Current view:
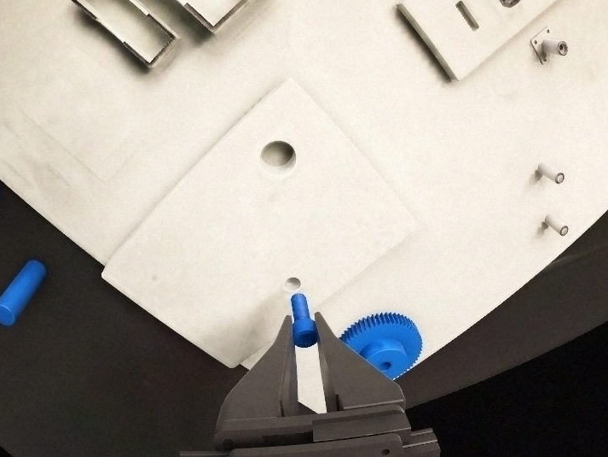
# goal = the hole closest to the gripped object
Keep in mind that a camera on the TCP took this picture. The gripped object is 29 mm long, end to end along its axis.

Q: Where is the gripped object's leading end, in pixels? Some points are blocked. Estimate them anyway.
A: (298, 298)

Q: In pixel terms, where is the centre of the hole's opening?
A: (292, 284)

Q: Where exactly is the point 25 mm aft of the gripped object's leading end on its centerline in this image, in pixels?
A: (304, 333)

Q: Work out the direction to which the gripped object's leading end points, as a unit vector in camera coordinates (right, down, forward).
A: [-0.07, -0.59, 0.81]

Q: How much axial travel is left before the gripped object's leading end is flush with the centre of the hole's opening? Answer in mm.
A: 18.6 mm

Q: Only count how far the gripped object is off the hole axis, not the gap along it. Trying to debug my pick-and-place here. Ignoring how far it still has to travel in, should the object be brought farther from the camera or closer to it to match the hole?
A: Farther

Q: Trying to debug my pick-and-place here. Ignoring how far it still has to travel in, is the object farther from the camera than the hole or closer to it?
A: Closer

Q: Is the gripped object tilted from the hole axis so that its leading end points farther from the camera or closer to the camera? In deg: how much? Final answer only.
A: Closer, 5°

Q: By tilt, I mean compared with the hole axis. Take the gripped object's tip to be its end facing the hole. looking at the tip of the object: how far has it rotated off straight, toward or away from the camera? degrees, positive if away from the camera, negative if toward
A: -5°

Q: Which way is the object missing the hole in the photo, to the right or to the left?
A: It's missing it to the right.

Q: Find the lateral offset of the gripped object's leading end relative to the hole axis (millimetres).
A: 3.7 mm
